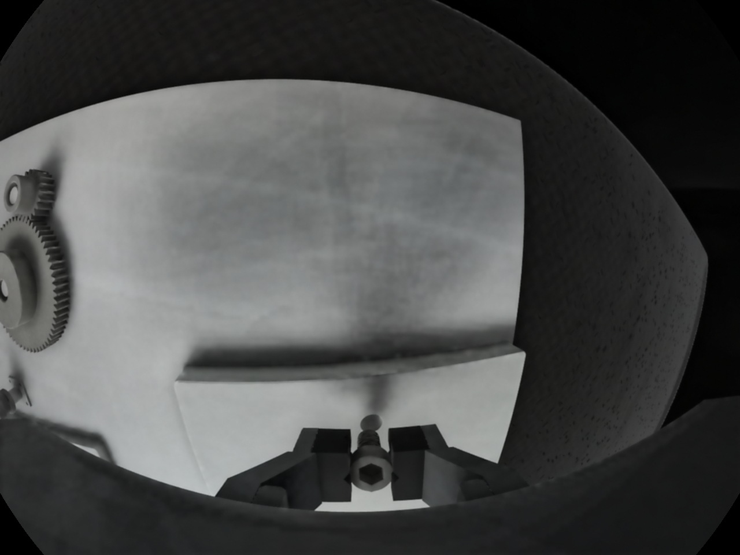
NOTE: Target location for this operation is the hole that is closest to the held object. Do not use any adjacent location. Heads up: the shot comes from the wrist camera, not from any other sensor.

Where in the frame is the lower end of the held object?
(368,438)
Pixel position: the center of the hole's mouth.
(371,423)
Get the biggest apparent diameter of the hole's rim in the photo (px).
22
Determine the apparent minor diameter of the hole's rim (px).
17
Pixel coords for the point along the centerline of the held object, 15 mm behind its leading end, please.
(369,455)
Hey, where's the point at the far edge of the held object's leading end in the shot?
(371,448)
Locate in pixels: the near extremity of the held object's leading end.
(364,429)
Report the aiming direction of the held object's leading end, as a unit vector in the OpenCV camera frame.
[-0.03, 0.16, 0.99]
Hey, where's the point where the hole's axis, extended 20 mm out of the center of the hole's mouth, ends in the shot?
(386,455)
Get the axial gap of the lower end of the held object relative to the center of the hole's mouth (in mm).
8.9
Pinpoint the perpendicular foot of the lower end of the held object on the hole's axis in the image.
(377,437)
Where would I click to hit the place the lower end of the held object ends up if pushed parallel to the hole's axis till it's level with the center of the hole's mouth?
(363,425)
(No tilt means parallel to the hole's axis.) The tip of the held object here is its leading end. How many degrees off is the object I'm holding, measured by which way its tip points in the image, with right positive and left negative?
6°
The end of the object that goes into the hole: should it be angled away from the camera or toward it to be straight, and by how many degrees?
Toward the camera, 21°
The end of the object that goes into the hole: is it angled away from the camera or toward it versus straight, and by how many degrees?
Away from the camera, 21°
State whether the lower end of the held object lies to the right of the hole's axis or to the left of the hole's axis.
left
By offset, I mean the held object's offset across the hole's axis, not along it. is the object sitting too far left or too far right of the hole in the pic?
too far left
